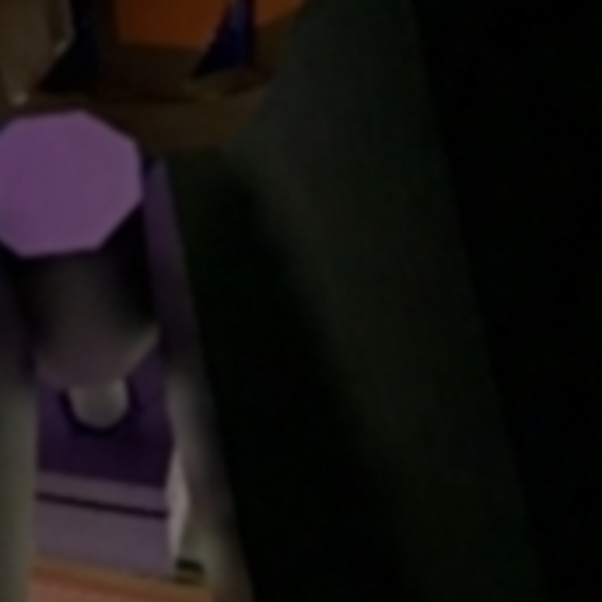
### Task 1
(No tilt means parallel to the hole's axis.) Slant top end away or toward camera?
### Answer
away

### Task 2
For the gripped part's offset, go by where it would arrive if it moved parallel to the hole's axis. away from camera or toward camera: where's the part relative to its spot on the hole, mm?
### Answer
toward camera, 2.4 mm
